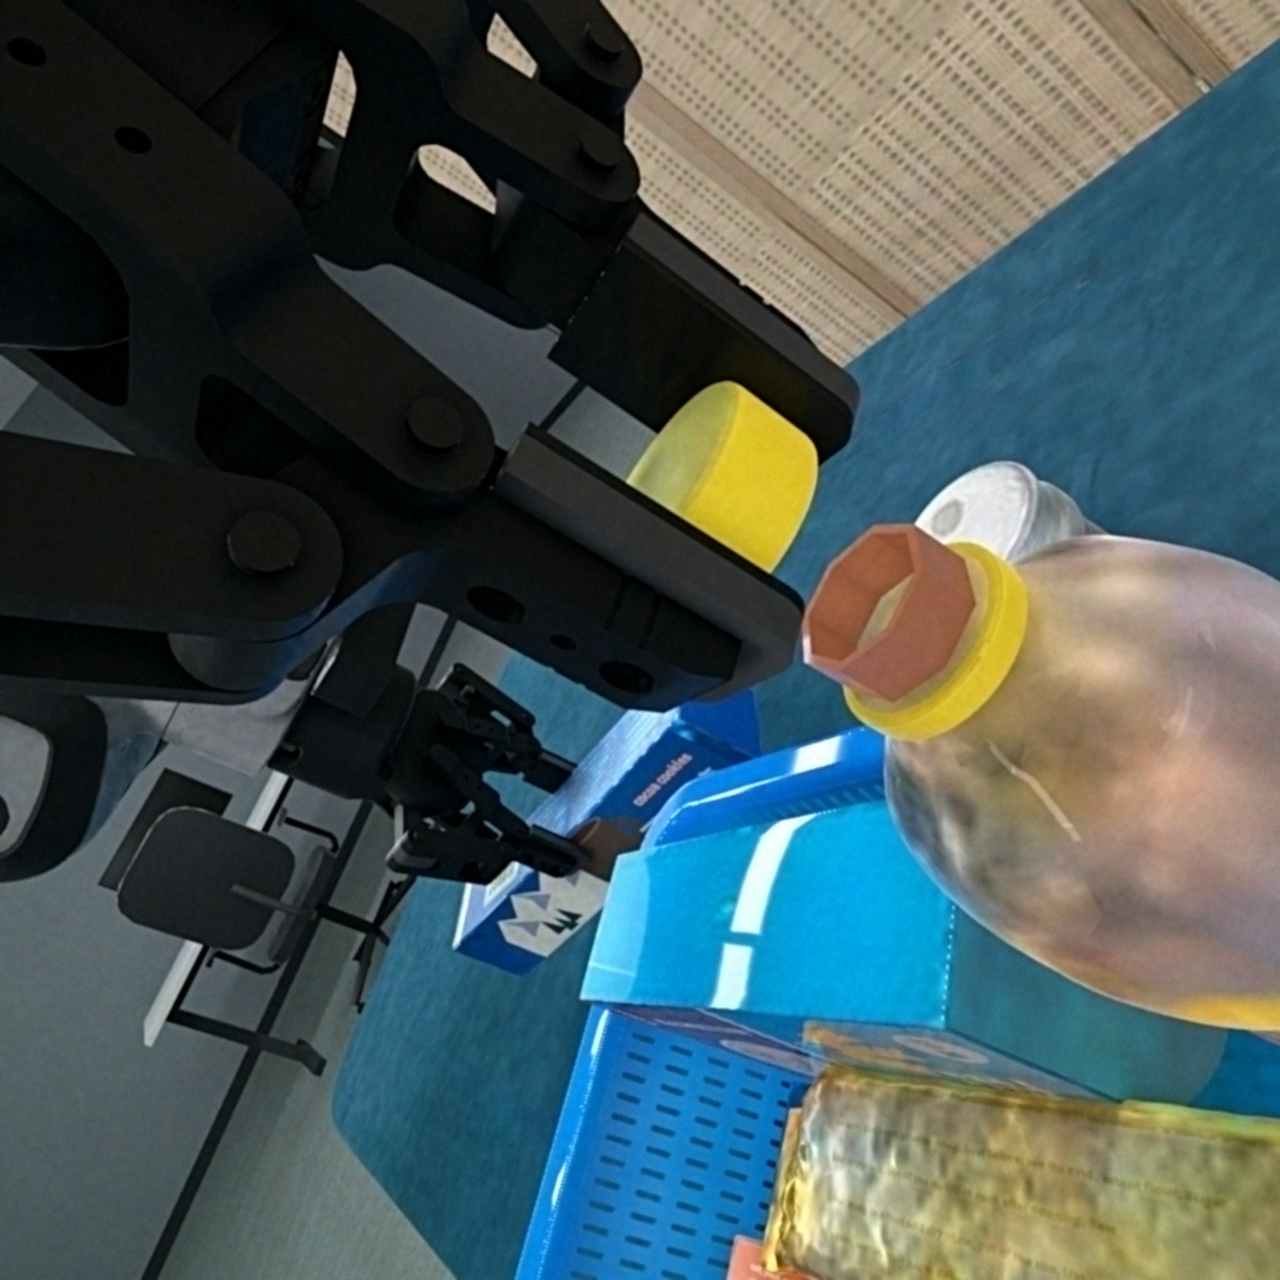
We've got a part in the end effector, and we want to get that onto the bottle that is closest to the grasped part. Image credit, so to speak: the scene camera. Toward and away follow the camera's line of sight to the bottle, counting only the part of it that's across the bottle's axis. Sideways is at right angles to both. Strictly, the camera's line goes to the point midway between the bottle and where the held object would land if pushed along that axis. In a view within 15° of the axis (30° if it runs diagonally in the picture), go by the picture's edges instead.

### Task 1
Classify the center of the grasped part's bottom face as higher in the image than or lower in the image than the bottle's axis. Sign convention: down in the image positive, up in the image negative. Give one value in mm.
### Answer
1.5

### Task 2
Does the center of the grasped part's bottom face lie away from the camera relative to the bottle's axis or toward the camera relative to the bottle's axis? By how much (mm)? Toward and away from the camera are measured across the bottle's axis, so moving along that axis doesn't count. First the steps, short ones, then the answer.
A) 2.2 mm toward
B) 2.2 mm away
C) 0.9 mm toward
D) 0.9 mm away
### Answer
Leading end at [743, 536], bottle at [857, 594]
Gap along the axis ≈ 20.1 mm
Pushed straight on, it lands at [858, 608]
Its miss has a component of 8.2 px toward the camera
Scale that way ≈ 3.74 px/mm
Offset = 8.2 / 3.74 = 2.2 mm
So: A
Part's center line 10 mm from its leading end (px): [681, 494]
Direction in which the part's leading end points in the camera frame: [0.81, 0.48, 0.34]
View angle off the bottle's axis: 60°
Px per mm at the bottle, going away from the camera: 3.7
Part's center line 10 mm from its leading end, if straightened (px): [680, 496]
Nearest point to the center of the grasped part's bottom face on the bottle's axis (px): [744, 522]
